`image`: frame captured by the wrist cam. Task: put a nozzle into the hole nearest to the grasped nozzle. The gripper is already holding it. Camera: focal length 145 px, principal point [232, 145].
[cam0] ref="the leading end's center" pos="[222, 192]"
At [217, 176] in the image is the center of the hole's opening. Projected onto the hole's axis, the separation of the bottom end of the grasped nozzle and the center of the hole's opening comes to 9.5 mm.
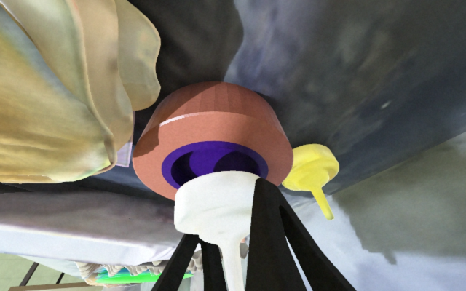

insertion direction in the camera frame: [-0.07, -0.72, 0.69]
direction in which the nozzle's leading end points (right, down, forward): [-0.18, -0.75, 0.63]
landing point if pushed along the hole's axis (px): [222, 179]

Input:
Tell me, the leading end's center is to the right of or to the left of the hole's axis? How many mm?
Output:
right, 3.2 mm

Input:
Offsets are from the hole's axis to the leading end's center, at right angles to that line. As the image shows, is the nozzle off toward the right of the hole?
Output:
Yes

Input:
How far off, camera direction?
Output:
4.0 mm too far from the camera.

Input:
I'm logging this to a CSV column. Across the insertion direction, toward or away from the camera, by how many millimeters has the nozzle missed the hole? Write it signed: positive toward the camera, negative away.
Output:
-4.0

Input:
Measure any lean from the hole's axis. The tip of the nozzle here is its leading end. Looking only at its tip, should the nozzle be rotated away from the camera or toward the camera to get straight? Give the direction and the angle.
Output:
Away from the camera, 3°

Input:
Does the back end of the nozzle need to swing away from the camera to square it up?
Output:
No

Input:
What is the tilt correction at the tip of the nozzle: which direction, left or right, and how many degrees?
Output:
Right, 7°

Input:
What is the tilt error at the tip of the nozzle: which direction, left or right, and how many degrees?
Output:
Left, 7°
